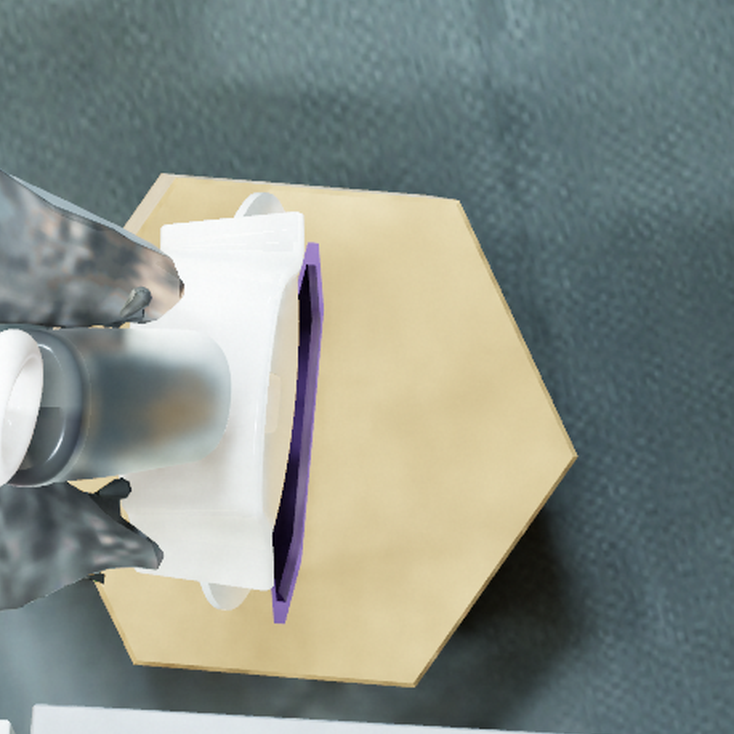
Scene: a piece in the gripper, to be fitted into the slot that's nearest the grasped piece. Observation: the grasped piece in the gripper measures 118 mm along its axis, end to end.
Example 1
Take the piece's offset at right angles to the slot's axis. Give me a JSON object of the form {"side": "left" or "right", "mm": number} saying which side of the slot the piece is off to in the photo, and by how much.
{"side": "left", "mm": 1.8}
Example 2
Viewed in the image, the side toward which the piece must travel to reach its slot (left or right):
Right
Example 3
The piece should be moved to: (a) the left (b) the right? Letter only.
b
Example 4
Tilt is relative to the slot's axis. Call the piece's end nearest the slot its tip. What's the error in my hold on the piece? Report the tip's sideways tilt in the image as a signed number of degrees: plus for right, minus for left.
17°
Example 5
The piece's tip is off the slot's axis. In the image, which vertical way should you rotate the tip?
Up
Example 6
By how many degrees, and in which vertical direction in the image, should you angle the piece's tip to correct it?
3° up
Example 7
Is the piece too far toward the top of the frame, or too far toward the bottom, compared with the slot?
Too far toward the top
